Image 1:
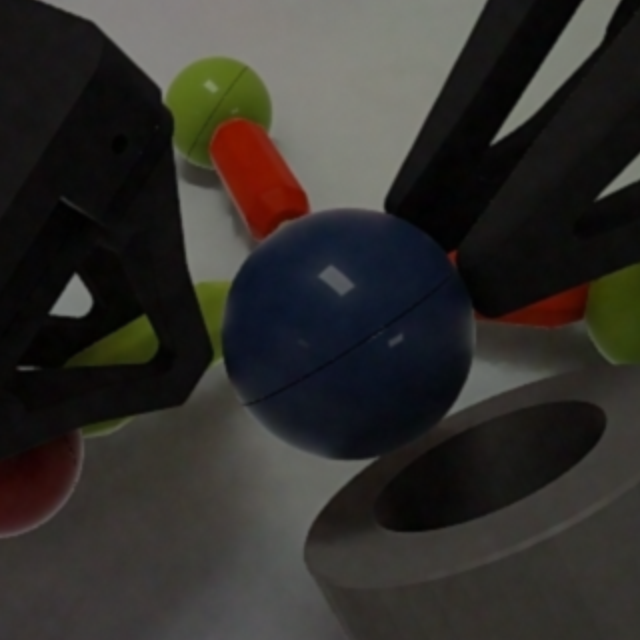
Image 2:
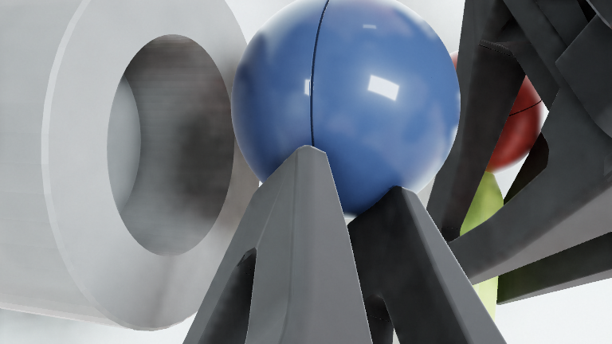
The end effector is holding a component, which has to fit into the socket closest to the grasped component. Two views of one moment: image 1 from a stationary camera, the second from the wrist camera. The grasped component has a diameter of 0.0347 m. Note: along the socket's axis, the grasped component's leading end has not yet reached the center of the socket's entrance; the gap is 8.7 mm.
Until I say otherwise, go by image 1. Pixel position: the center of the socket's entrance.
(485, 462)
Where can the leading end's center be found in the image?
(413, 438)
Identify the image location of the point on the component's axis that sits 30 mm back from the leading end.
(296, 257)
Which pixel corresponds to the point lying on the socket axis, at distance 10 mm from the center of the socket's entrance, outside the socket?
(454, 402)
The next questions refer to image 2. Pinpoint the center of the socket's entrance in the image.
(179, 146)
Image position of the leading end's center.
(239, 105)
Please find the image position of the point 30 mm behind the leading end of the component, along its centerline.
(427, 105)
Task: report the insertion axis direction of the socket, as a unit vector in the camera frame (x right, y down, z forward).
[-0.91, -0.04, 0.41]
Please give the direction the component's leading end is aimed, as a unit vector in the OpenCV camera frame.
[-0.95, -0.03, 0.30]
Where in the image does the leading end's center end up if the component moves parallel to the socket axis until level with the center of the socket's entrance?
(193, 105)
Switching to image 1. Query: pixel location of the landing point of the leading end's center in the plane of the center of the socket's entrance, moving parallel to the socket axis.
(441, 491)
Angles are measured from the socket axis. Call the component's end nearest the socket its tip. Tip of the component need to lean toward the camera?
No
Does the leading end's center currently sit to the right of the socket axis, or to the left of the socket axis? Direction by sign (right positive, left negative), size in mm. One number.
-7.3
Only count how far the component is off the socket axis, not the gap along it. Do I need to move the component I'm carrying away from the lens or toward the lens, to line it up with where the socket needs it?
I need to move it away from the lens.
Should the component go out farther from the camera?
Yes
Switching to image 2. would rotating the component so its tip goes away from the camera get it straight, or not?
yes
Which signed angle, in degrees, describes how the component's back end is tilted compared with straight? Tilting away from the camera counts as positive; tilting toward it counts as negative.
+7°
